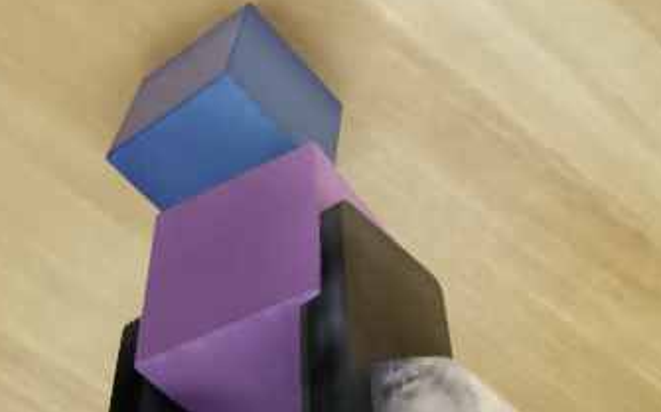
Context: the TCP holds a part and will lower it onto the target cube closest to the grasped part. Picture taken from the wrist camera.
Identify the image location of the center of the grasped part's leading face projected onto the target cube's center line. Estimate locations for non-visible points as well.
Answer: (200, 236)

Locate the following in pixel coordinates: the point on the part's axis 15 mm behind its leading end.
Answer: (282, 317)

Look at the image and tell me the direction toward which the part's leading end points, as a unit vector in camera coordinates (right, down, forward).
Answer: [-0.05, -0.63, 0.78]

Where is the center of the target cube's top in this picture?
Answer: (219, 174)

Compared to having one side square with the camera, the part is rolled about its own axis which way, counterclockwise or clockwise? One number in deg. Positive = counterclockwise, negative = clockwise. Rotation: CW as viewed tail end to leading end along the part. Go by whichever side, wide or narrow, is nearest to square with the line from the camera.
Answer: 33

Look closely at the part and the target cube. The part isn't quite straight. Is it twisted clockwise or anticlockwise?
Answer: clockwise

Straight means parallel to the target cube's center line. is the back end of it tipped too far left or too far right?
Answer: right

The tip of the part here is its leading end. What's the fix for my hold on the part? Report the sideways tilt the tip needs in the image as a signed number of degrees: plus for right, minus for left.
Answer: 7°

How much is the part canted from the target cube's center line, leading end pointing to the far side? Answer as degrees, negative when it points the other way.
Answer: -7

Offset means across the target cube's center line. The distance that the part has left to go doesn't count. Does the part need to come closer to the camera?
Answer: No.

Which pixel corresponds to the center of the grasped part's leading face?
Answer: (283, 233)

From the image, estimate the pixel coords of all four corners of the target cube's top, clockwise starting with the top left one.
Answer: (101, 158), (226, 71), (336, 189), (212, 265)

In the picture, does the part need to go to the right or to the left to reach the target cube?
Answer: It needs to go to the left.

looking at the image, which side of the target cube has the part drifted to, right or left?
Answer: right

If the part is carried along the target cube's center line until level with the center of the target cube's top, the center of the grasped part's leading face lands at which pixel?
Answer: (294, 170)

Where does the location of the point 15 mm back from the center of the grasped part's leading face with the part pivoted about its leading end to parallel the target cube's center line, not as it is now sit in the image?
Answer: (270, 305)

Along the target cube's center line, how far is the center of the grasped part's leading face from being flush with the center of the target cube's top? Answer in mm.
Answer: 16 mm

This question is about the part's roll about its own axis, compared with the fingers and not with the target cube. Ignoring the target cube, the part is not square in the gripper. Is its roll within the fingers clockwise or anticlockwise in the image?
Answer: Clockwise

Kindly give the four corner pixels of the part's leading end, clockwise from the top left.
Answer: (154, 213), (313, 138), (406, 251), (257, 314)

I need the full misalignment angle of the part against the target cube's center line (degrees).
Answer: 10
